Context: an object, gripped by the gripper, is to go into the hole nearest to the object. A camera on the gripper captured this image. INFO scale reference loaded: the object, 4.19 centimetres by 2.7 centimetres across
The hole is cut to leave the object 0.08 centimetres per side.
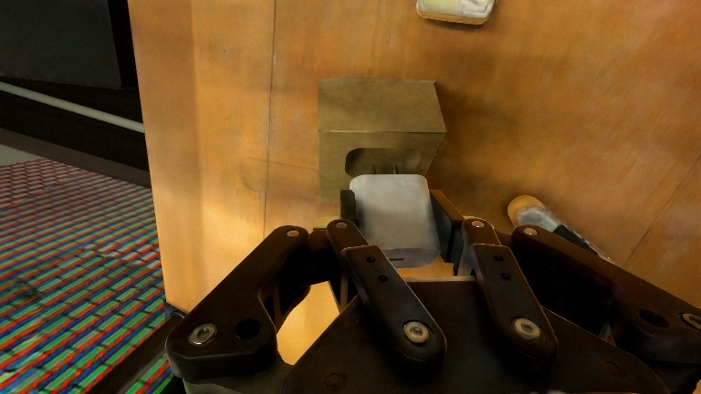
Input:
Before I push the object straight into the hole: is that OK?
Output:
Not yet. Shift the object 1.2 mm to the left. Then guide it straight in.
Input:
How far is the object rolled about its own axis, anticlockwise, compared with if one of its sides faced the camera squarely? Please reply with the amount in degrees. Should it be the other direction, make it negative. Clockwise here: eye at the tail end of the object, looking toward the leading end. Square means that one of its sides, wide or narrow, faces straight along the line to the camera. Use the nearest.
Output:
-12
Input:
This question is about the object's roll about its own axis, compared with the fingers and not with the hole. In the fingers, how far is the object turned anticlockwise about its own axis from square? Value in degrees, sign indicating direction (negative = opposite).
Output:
1
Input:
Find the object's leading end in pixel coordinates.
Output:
(384, 165)
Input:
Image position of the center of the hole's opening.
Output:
(381, 163)
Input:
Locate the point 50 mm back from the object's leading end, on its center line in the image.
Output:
(393, 244)
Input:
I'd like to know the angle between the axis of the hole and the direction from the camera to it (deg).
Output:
53°
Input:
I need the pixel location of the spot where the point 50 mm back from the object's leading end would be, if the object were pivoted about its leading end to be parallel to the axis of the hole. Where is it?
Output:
(393, 246)
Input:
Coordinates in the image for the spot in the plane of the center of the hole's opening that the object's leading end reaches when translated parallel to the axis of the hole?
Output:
(383, 163)
